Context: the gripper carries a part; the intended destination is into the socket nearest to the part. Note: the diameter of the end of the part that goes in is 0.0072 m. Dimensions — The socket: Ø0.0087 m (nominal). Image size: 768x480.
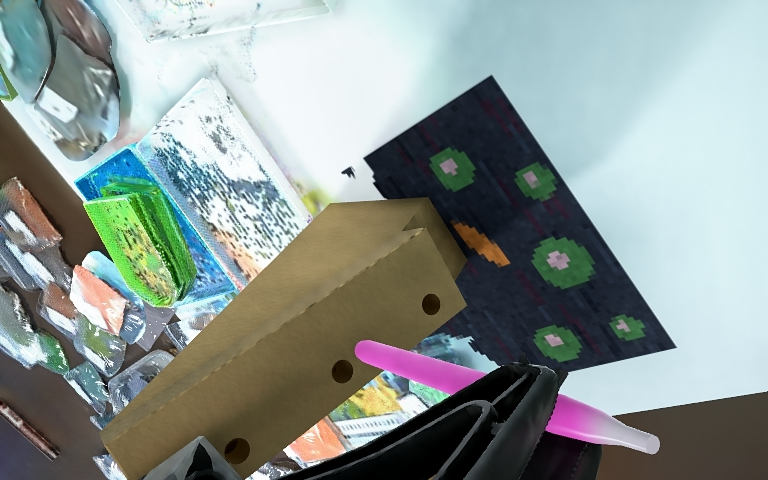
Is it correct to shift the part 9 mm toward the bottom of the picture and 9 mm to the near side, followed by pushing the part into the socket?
No. That move goes the wrong way. Swing the part's rear end 3 degrees toward the top of the picture and 4 degrees to the far side, pivoting on its leading end. Move the part 9 mm toward the bottom of the picture and 9 mm to the far side. Then guide it straight in.
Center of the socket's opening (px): (342, 371)
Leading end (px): (363, 350)
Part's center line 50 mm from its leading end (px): (435, 373)
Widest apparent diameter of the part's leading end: 20 px
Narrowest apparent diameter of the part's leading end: 18 px
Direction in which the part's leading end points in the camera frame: [-0.39, 0.04, 0.92]
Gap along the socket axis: 31 mm
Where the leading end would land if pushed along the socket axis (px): (326, 343)
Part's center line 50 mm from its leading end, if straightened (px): (449, 364)
